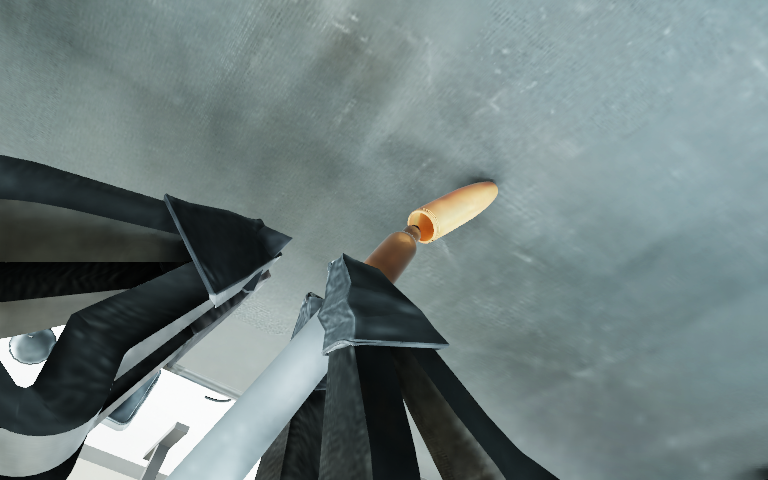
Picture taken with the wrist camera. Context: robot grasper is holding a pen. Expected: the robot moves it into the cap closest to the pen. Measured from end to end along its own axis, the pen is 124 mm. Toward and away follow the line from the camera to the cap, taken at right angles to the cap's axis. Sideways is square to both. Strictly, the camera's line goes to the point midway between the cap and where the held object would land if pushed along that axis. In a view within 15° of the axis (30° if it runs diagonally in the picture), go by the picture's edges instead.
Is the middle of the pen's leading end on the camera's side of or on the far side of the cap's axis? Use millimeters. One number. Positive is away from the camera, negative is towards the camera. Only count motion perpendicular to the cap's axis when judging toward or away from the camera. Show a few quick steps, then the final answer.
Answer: Leading end at x=417, y=227, cap at x=421, y=227
Gap along the axis ≈ 7.9 mm
Pushed straight in, it lands at x=430, y=220
Its miss has a component of 11.5 px towards the camera
Scale that way ≈ 2.08 px/mm
Offset = 11.5 / 2.08 = 5.5 mm
Answer: -5.5

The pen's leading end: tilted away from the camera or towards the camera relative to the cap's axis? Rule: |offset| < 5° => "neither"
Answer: away

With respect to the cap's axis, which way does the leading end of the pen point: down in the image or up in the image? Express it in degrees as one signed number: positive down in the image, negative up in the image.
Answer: -13

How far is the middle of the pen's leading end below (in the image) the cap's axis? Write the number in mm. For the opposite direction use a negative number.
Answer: -0.6
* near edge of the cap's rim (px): x=431, y=221
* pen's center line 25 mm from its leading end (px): x=386, y=263
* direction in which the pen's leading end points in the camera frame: [0.43, -0.47, 0.77]
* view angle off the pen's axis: 36°
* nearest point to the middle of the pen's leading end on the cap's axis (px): x=408, y=234
